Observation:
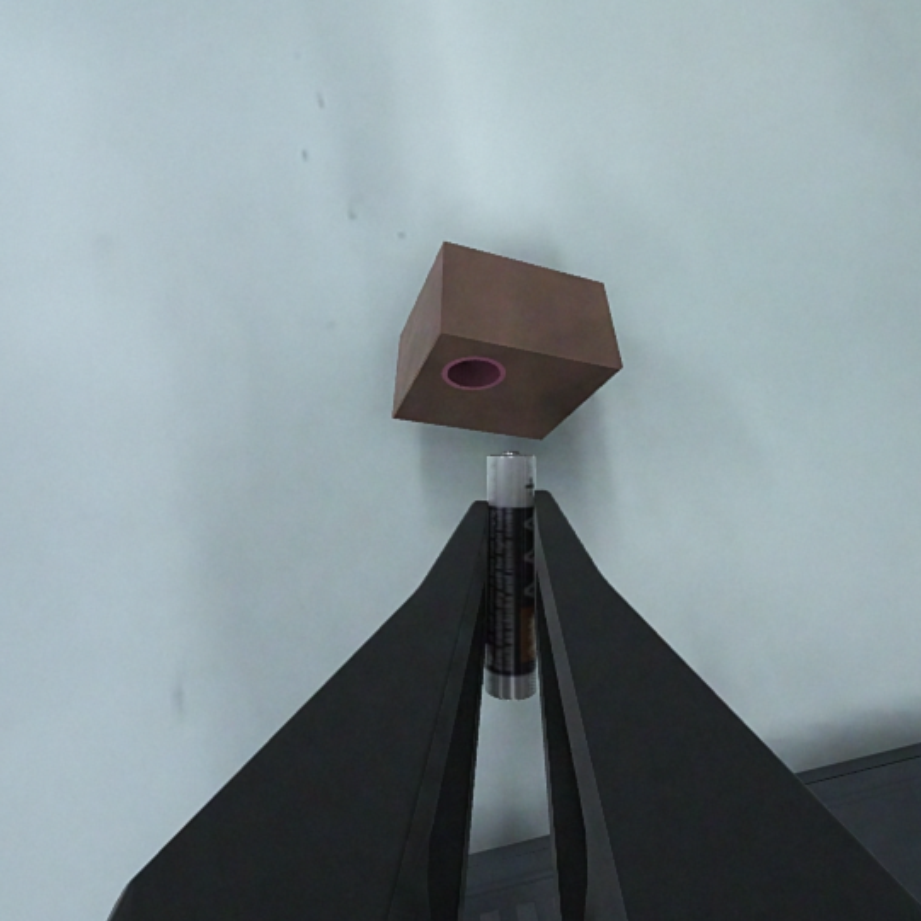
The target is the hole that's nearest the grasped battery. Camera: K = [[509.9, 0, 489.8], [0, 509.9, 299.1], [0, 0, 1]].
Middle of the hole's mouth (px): (473, 374)
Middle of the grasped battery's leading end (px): (511, 451)
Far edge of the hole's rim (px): (474, 387)
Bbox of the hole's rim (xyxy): [447, 359, 500, 387]
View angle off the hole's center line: 59°
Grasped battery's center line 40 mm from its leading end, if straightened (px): (525, 683)
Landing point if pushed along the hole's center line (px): (506, 378)

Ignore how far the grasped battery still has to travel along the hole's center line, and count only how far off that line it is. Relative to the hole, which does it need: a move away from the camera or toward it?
toward

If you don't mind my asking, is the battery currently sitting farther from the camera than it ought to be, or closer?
farther

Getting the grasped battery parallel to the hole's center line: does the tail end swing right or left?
Right

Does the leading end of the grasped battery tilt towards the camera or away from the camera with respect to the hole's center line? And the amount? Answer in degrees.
Towards, 24°
